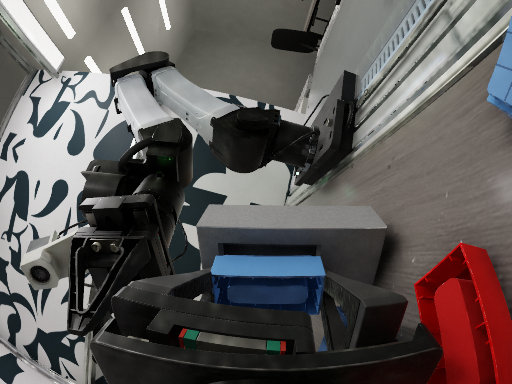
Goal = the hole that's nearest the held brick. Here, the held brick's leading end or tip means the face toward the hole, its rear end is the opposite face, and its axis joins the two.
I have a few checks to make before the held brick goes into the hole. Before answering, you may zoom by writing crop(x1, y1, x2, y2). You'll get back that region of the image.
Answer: crop(160, 180, 360, 380)
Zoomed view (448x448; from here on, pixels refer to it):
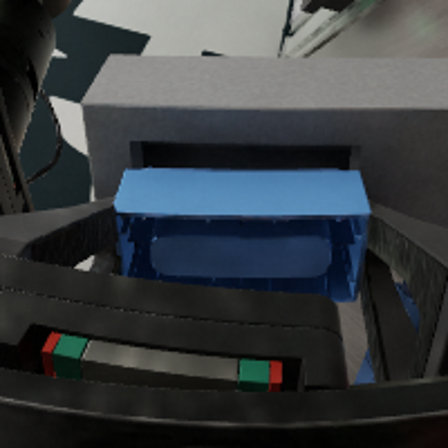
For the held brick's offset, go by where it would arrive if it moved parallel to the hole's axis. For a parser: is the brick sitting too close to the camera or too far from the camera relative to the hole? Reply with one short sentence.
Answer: It is too far from the camera.
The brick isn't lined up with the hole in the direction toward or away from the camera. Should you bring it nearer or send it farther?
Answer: Nearer
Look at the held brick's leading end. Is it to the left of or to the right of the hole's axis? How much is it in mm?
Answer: 0.4 mm left
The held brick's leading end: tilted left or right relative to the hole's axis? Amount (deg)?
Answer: 1° left
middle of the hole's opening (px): (244, 192)
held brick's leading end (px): (242, 205)
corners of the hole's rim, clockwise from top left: (129, 140), (361, 144), (349, 235), (139, 230)
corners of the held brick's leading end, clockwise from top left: (138, 166), (346, 167), (338, 239), (146, 237)
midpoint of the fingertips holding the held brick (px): (243, 222)
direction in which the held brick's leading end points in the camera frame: [0.06, -0.33, 0.94]
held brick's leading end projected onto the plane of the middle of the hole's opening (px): (242, 198)
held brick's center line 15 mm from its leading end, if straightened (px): (240, 239)
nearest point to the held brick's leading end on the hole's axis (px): (244, 199)
